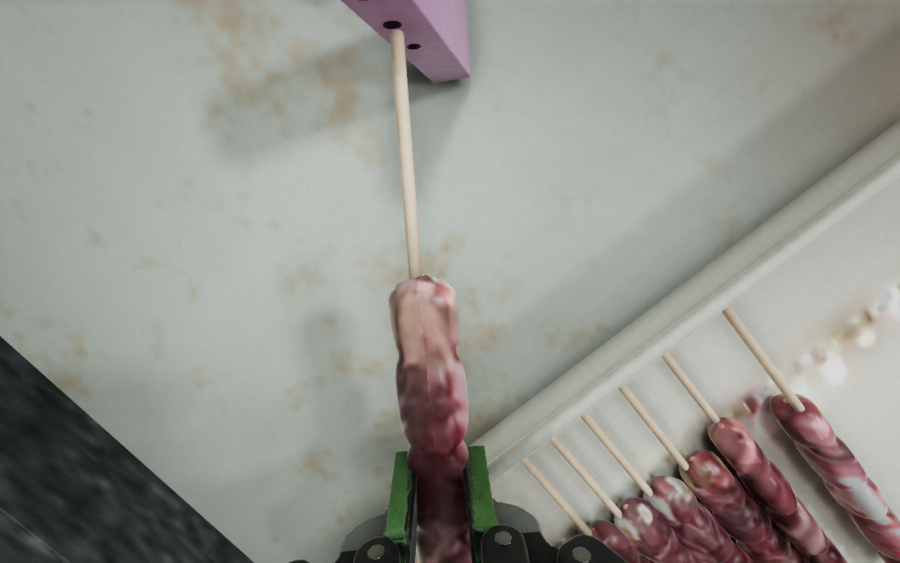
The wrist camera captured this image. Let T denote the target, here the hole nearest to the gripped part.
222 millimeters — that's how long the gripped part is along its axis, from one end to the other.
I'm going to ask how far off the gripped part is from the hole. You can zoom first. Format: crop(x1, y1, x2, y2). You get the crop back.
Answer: crop(330, 0, 470, 140)
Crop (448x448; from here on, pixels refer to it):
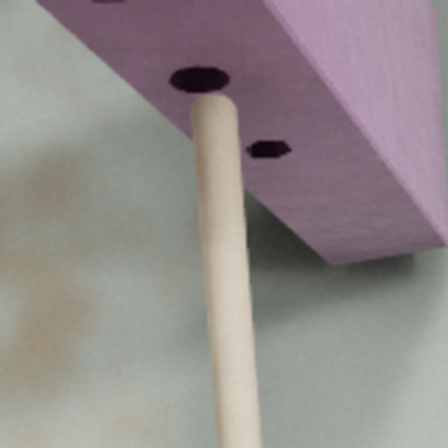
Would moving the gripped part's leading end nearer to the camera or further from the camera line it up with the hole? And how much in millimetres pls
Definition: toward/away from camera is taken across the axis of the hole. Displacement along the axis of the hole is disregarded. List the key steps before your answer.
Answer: Leading end at (212, 102), hole at (199, 80)
Gap along the axis ≈ 2.5 mm
Pushed straight in, it lands at (210, 71)
Its miss has a component of 7.8 px nearer to the camera
Scale that way ≈ 5.03 px/mm
Offset = 7.8 / 5.03 = 1.6 mm
So: 1.6 mm further
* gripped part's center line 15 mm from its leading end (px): (229, 279)
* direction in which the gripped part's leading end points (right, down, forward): [-0.08, -0.98, -0.19]
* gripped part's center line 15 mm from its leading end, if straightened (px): (228, 280)
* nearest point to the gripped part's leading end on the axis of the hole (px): (202, 109)
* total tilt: 1°
